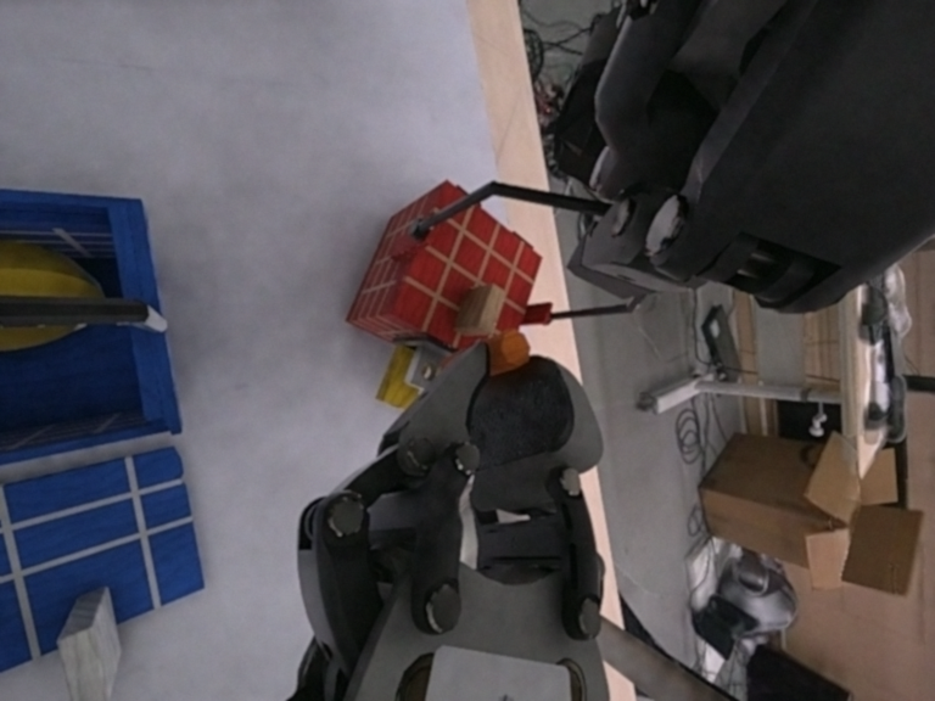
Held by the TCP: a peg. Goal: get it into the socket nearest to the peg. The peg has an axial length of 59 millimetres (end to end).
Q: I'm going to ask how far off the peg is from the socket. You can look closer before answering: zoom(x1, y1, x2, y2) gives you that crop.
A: zoom(350, 320, 480, 450)
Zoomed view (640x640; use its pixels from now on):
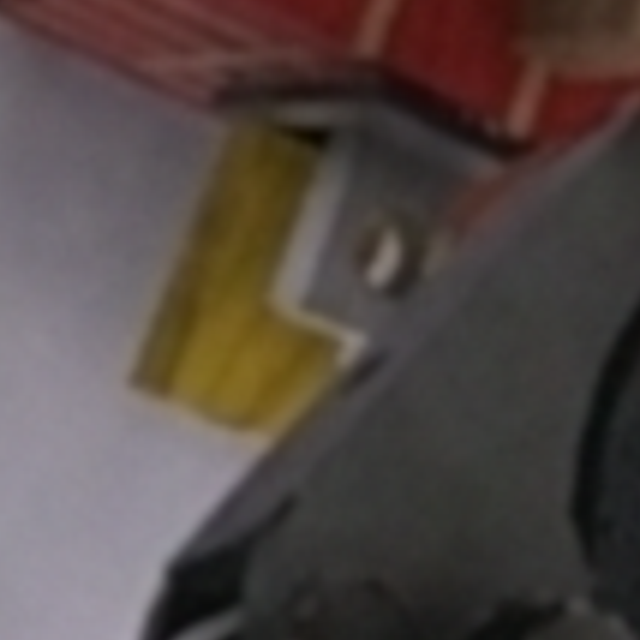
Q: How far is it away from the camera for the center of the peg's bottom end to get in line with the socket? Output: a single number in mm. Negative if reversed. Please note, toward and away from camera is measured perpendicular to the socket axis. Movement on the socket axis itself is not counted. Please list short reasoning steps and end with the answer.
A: Leading end at (438, 270), socket at (394, 255)
Gap along the axis ≈ 11.2 mm
Pushed straight in, it lands at (381, 264)
Its miss has a component of 12.5 px toward the camera
Scale that way ≈ 8.65 px/mm
Offset = 12.5 / 8.65 = 1.4 mm
So: +1.4
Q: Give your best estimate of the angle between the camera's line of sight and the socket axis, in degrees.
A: 30°
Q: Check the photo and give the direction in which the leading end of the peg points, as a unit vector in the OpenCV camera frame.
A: [-0.52, 0.22, 0.83]
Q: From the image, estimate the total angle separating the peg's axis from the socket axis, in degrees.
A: 13°
